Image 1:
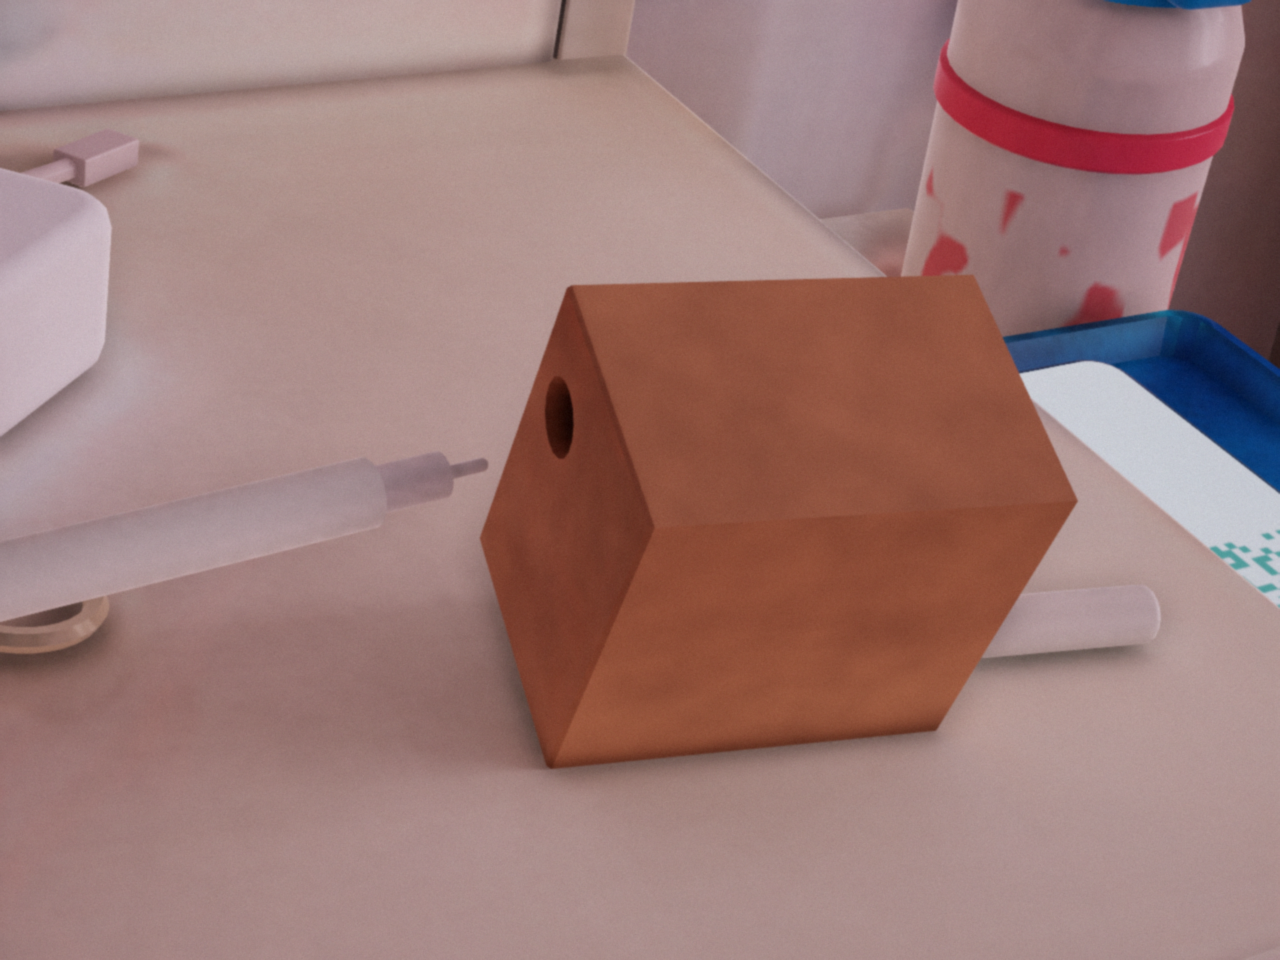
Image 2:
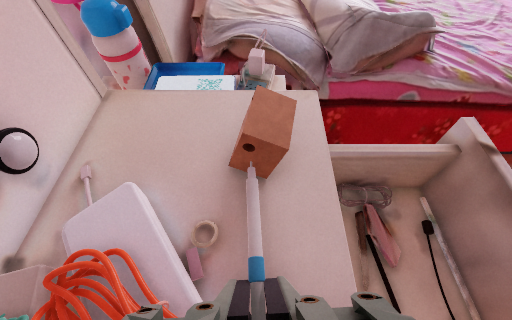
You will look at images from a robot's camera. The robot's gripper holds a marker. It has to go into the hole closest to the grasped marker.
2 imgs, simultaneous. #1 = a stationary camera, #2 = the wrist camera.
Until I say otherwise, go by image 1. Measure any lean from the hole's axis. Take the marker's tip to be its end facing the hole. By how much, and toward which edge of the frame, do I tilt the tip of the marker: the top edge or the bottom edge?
9° toward the bottom edge
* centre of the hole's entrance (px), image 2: [248, 147]
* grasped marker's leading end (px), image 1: [487, 463]
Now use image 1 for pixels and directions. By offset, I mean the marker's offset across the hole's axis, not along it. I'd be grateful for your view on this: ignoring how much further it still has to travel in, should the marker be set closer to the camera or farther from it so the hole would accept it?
farther
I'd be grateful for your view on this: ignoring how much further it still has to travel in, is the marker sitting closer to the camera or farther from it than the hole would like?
closer
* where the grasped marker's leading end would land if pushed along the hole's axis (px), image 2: [253, 151]
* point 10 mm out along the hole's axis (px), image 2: [245, 158]
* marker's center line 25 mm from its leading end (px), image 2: [252, 192]
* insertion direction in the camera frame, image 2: [0.20, -0.80, 0.56]
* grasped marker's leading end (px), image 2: [251, 161]
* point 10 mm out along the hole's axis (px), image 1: [478, 421]
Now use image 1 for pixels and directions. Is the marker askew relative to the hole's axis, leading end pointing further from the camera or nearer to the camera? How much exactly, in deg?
further, 12 degrees
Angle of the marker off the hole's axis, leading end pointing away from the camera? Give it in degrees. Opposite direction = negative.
12
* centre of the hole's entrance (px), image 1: [559, 417]
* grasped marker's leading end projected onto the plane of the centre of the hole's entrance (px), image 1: [564, 459]
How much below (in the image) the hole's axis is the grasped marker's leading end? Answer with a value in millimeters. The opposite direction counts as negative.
4.9
